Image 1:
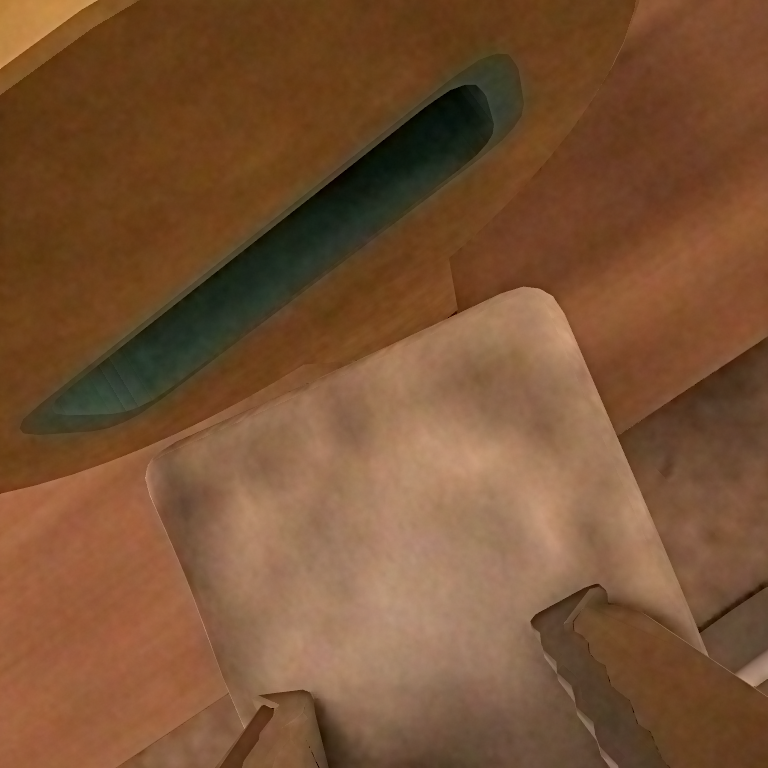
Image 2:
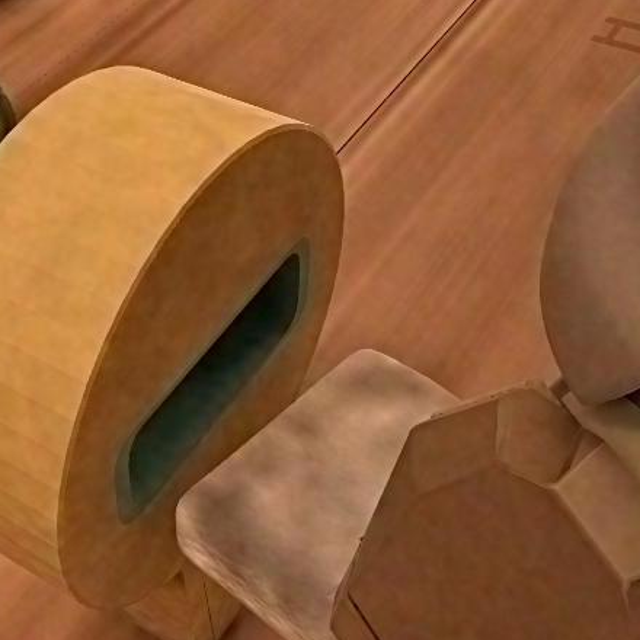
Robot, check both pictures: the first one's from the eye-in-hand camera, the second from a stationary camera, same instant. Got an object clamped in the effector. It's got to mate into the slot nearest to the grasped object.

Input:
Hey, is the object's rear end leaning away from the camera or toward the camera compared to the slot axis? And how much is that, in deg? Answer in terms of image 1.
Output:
away, 4°
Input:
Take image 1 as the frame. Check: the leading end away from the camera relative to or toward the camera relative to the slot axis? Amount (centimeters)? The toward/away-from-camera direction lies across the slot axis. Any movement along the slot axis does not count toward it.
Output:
away, 1.1 cm
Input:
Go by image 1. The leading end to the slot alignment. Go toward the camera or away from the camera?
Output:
toward
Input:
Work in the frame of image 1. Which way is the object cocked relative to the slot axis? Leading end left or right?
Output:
right
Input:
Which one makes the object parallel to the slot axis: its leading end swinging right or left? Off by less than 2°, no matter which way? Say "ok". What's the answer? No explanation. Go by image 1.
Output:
left
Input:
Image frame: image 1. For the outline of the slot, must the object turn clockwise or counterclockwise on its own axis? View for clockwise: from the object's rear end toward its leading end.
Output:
clockwise
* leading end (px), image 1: [339, 370]
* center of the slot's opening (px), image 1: [277, 270]
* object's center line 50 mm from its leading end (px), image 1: [462, 666]
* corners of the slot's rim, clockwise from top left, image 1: [28, 416], [477, 66], [498, 140], [137, 413]
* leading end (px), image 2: [270, 436]
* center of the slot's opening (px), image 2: [220, 374]
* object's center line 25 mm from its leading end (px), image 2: [350, 497]
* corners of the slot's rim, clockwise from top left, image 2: [301, 242], [297, 320], [133, 517], [126, 441]
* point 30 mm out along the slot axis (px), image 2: [329, 426]
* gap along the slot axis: 1.6 cm
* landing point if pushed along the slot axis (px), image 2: [214, 409]
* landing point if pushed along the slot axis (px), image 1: [287, 291]
